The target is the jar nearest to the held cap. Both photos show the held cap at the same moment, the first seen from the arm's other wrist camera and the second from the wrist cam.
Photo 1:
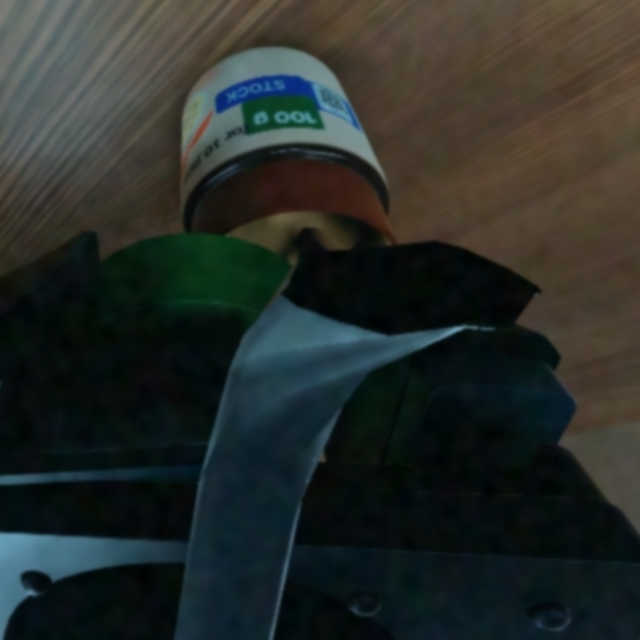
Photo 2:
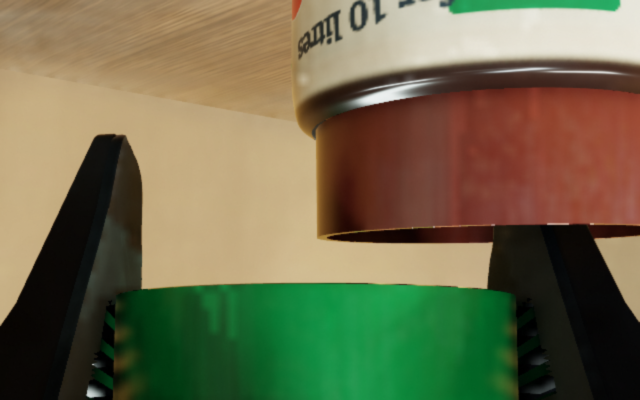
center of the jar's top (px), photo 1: (293, 274)
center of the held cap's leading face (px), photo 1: (194, 313)
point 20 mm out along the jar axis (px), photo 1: (306, 337)
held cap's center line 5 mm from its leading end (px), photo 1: (195, 328)
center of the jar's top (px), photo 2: (489, 235)
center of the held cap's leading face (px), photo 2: (316, 298)
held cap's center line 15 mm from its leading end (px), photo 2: (316, 387)
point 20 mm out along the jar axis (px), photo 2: (494, 355)
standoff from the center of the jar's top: 0.010 m
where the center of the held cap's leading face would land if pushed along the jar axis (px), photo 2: (315, 238)
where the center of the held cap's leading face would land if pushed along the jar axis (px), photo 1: (194, 283)
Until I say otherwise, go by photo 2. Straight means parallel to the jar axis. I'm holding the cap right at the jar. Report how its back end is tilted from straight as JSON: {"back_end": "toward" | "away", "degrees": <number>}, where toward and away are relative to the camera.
{"back_end": "toward", "degrees": 5}
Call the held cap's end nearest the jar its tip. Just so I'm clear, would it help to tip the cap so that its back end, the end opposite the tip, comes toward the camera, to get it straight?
No
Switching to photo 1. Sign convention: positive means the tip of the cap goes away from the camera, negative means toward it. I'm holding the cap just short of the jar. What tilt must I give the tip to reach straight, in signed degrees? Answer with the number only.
-5
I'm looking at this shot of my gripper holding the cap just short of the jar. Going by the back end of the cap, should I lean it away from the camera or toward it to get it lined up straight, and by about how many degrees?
Away from the camera, 5°
